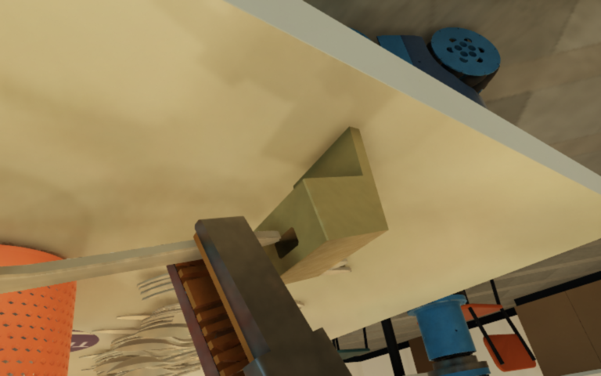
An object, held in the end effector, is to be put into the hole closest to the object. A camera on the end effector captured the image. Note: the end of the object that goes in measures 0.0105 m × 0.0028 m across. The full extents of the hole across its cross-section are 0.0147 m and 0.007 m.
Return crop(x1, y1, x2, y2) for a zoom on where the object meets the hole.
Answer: crop(230, 180, 330, 280)
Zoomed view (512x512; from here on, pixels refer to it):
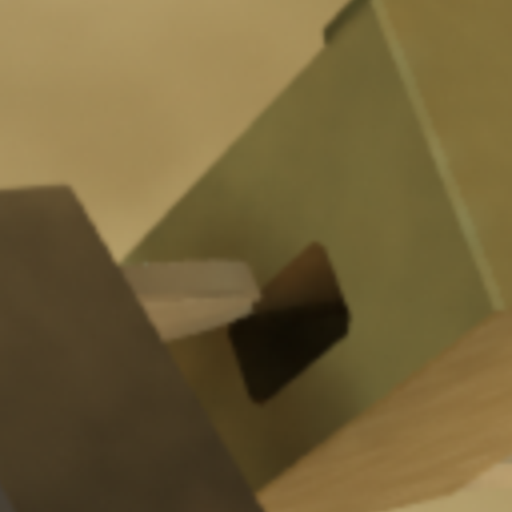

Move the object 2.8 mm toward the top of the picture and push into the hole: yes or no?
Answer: No. That move goes the wrong way. Swing the object's tail end 12° further from the camera, pivoting on its leading end. Turn it 2° clockwise, as seen from its tail end. Shift the object 2.8 mm toward the bottom of the picture. Then slide it straight in.

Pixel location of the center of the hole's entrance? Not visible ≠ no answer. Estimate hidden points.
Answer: (286, 325)

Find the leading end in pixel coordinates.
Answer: (249, 290)

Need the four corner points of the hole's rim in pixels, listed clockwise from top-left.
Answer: (224, 323), (320, 234), (354, 328), (254, 411)

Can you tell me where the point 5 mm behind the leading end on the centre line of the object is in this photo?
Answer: (198, 298)

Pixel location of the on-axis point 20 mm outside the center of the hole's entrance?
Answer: (31, 368)

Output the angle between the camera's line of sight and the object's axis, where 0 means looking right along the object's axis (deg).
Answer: 45

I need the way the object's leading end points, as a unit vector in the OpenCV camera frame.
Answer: [0.66, -0.02, 0.75]

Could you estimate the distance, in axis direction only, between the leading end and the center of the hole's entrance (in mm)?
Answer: 2.2

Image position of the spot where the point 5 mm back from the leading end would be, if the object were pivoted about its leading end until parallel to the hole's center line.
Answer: (189, 299)

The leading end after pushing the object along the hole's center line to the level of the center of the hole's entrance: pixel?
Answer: (275, 286)
